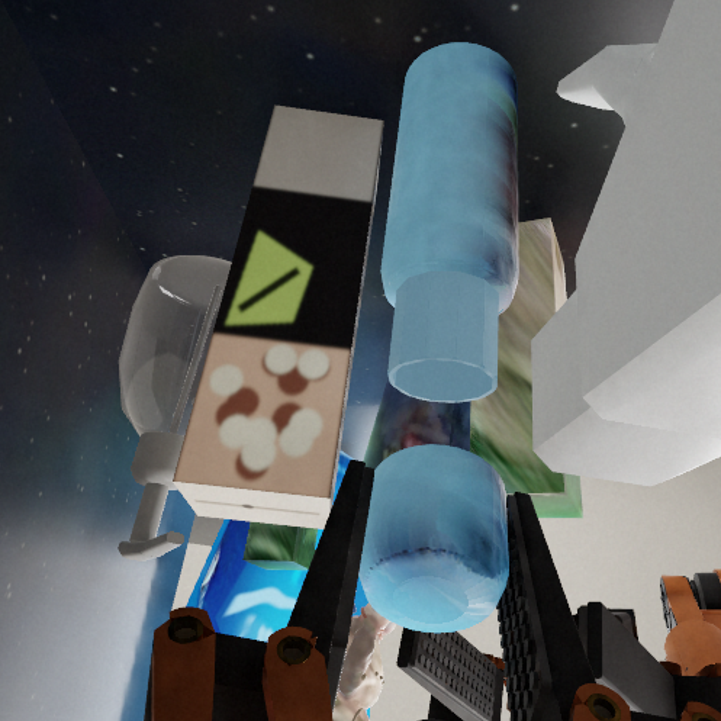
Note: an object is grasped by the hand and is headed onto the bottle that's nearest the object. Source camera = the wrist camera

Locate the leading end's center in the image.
[436, 495]

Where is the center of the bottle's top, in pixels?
[442, 382]

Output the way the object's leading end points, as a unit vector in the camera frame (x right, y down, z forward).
[0.08, -0.50, 0.86]

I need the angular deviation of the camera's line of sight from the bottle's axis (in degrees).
66.6°

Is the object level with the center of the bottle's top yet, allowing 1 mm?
no

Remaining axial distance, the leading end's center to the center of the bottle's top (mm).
30.6 mm

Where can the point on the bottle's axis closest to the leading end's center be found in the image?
[436, 486]

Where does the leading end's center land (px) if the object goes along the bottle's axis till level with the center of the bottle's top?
[443, 393]

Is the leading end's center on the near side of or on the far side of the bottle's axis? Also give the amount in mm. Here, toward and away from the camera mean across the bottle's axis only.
far side, 8.7 mm

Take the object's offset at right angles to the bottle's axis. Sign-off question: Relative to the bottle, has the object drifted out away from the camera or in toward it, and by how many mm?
Out away from the camera, 8.7 mm

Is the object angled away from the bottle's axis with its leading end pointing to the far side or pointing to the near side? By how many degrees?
far side, 27.7°

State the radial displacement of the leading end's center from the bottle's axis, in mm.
8.7 mm
